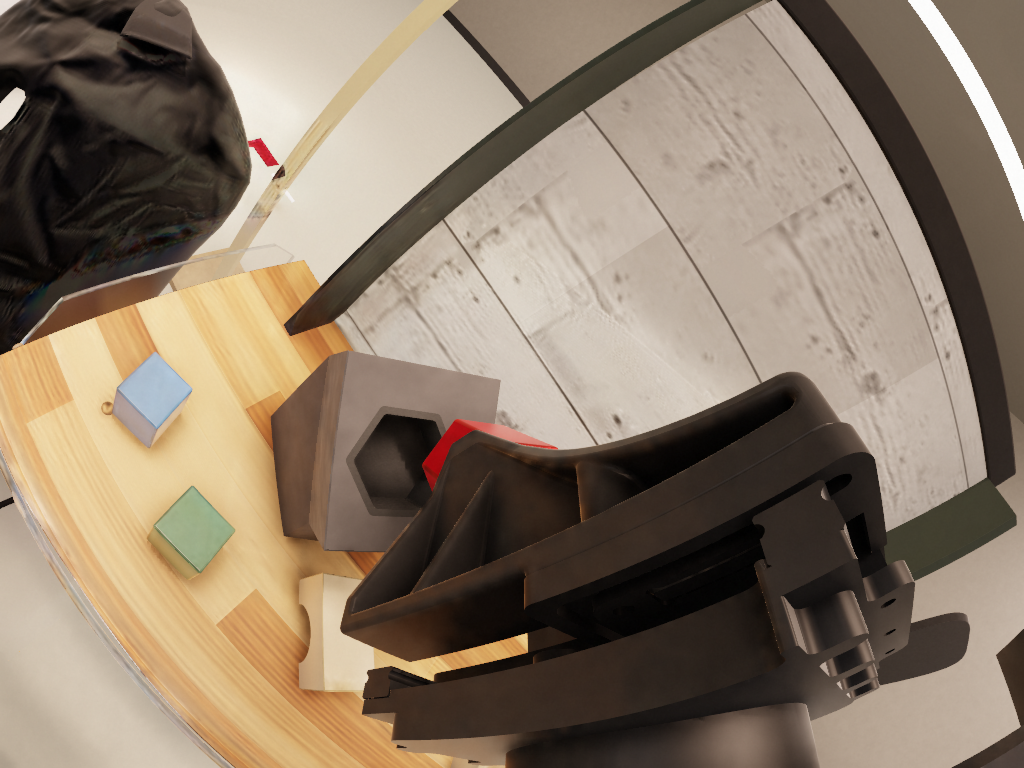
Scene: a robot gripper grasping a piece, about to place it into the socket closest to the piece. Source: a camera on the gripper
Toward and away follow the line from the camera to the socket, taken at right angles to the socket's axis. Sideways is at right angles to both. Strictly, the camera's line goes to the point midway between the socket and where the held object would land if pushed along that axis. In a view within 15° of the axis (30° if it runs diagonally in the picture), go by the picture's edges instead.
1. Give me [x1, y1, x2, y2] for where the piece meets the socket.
[280, 330, 540, 590]
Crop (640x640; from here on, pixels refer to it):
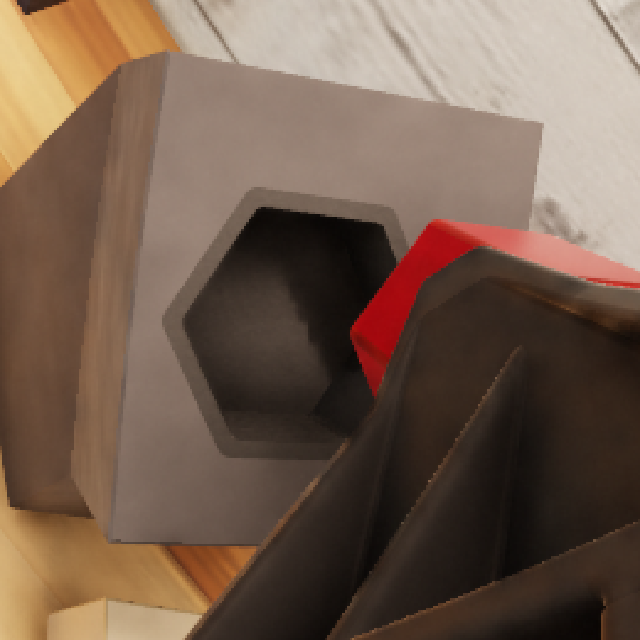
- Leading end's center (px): [472, 337]
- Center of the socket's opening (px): [307, 329]
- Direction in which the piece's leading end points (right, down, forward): [-0.47, -0.11, 0.87]
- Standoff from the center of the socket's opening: 25 mm
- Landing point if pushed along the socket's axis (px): [406, 315]
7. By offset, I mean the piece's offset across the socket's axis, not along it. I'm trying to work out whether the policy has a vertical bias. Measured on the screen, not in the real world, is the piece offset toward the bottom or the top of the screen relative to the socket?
Top
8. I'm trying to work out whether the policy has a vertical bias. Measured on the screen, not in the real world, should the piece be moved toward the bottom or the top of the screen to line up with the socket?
Bottom
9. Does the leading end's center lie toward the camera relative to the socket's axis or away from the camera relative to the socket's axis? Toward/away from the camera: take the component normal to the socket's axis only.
Away
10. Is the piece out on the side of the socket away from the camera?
Yes
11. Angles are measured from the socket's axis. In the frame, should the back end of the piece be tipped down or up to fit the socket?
up
